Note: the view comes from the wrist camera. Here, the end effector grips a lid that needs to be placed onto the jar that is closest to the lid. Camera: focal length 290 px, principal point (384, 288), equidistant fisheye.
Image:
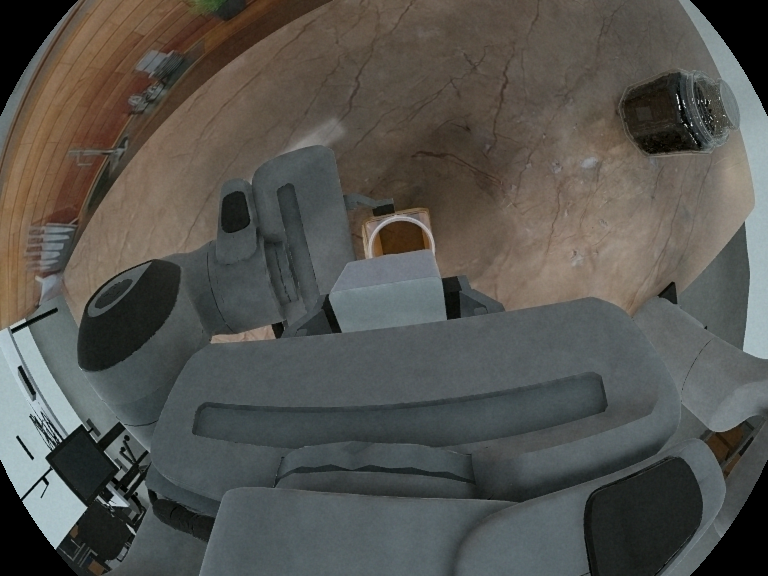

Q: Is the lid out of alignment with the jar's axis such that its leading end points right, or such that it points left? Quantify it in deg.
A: 2° right

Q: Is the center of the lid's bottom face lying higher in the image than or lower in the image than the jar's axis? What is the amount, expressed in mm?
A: 19 mm lower

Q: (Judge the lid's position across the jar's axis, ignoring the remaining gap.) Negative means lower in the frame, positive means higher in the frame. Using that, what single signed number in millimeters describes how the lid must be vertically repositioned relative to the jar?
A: +19 mm

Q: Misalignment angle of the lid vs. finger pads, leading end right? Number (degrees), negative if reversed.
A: 1

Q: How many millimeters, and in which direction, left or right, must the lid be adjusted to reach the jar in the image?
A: 3 mm, right

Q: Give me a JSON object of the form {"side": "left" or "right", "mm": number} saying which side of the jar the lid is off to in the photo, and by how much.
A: {"side": "left", "mm": 3}

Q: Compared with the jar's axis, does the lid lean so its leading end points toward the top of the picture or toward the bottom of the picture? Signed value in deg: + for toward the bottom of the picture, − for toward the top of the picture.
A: -16

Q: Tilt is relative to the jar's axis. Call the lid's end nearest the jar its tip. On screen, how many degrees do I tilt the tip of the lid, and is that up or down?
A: 16°, down

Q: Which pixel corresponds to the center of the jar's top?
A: (401, 251)

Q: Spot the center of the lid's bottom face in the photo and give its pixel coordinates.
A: (396, 292)

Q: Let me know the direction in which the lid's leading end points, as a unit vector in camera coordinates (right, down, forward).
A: [0.08, -0.53, 0.84]

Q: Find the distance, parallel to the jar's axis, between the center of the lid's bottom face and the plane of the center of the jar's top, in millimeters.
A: Unclear when looking along the axis: about 37 to 59 mm. A side view would settle it.

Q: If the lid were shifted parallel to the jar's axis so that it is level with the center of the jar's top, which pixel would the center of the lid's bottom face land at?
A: (396, 276)

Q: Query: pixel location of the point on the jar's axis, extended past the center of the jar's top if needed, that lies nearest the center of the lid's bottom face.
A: (402, 262)

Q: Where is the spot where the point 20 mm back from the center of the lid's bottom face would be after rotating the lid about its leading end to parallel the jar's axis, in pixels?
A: (396, 303)
